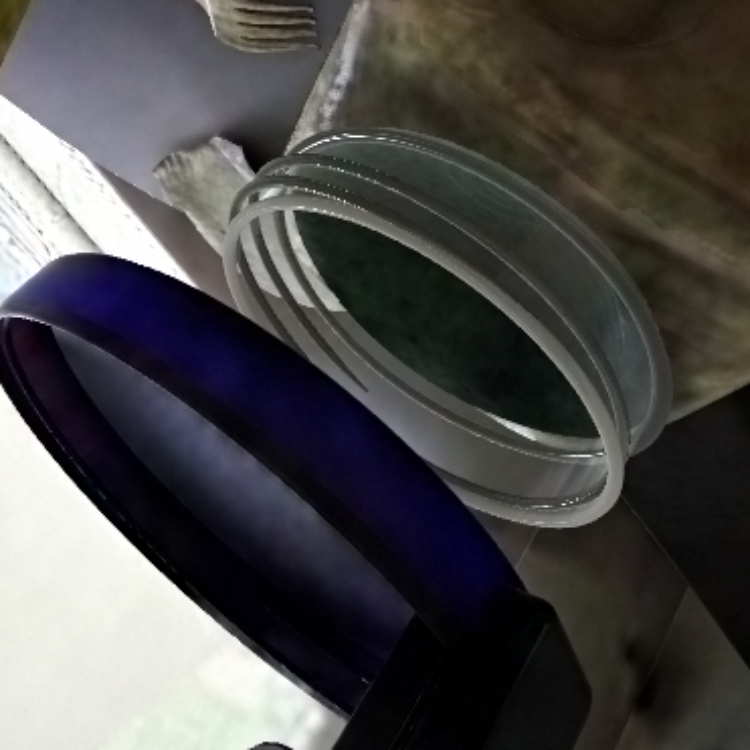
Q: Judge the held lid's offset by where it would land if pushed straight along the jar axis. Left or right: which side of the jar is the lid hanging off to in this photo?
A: left

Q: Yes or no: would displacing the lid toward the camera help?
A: No

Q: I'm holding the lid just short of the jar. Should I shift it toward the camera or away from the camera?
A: I should shift it away from the camera.

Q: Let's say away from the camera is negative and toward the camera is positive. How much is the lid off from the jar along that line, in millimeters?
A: +11 mm
